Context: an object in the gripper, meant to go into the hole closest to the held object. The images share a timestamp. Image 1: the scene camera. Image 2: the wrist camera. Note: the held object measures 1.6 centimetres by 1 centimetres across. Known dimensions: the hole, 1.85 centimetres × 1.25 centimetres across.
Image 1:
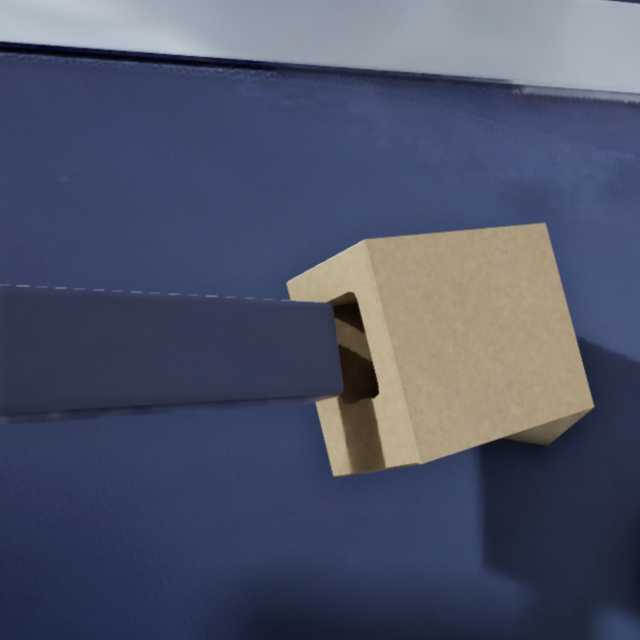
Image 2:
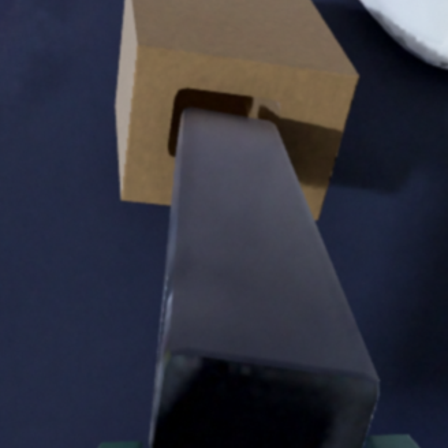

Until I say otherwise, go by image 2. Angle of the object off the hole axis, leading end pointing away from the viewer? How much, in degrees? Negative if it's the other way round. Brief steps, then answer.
Leading end at x=225, y=143
50 mm back along its center line: x=238, y=240
If it were straight, that would be at x=274, y=319
The difference has a component of 79.4 px toward the viewer
At about 6.88 px/mm, that's 79.4 / 6.88 = 11.5 mm
Its rear end leans asin(11.5 / 50) = 13° that way, so its leading end points away from the viewer
Answer: 13
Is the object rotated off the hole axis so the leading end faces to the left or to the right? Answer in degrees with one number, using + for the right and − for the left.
2
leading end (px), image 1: x=321, y=353
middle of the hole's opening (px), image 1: x=348, y=349
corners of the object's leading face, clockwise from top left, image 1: x=296, y=313, x=334, y=299, x=347, y=395, x=307, y=404
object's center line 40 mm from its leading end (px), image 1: x=79, y=355
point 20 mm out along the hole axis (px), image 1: x=239, y=370
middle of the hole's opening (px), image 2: x=223, y=129
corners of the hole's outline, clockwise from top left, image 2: x=175, y=86, x=283, y=100, x=267, y=168, x=166, y=157
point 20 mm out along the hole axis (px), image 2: x=239, y=183
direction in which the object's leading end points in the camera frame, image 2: [-0.03, -0.51, 0.86]
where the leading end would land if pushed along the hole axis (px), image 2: x=221, y=130
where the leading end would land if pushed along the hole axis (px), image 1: x=347, y=347
